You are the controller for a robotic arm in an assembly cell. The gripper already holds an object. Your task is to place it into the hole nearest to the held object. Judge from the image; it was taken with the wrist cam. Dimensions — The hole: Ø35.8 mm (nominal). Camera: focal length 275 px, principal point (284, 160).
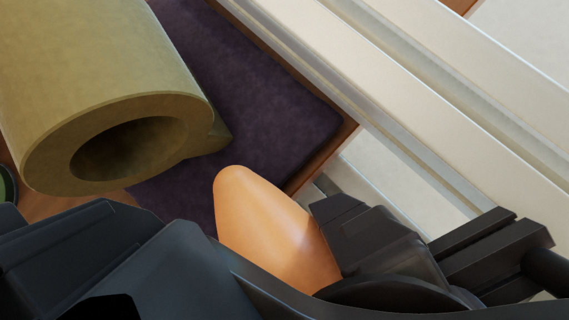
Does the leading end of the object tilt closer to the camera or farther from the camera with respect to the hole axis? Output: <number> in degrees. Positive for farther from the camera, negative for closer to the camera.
-1
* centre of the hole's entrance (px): (136, 150)
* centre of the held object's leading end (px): (224, 168)
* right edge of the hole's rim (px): (188, 127)
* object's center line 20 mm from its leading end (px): (256, 221)
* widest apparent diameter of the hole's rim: 126 px
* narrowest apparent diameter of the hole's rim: 52 px
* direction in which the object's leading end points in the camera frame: [-0.55, -0.82, 0.17]
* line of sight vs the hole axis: 64°
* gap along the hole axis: 20 mm
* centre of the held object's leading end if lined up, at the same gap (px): (163, 202)
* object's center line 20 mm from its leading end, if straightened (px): (256, 221)
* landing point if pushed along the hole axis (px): (196, 120)
